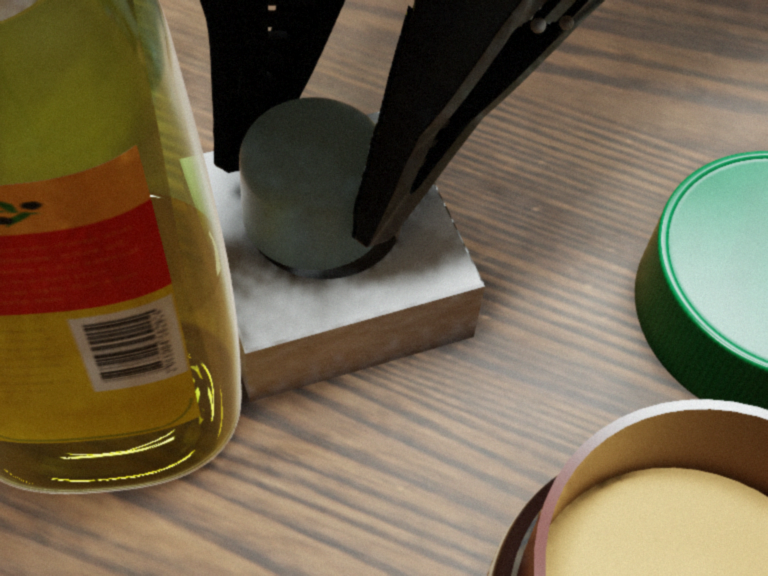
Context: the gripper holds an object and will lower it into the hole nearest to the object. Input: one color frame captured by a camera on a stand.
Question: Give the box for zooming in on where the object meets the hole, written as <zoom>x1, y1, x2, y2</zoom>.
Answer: <zoom>200, 90, 500, 390</zoom>
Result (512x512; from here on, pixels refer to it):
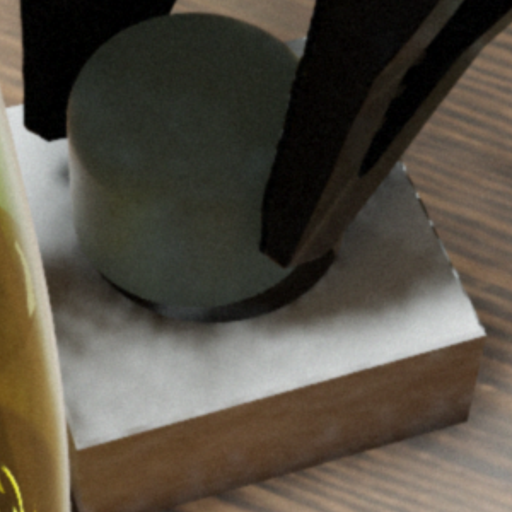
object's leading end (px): (195, 207)
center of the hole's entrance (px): (212, 211)
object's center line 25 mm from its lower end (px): (195, 86)
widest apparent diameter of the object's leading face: 247 px
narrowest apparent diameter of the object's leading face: 194 px
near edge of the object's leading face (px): (195, 308)
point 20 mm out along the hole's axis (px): (213, 119)
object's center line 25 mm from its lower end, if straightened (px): (195, 88)
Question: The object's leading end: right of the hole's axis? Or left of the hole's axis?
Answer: left
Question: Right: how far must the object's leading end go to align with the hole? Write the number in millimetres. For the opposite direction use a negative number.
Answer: +2
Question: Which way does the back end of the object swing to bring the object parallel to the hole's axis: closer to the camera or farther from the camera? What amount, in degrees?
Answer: closer, 1°
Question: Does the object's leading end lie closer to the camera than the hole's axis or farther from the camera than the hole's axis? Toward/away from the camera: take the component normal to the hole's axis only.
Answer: closer
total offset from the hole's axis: 2 mm
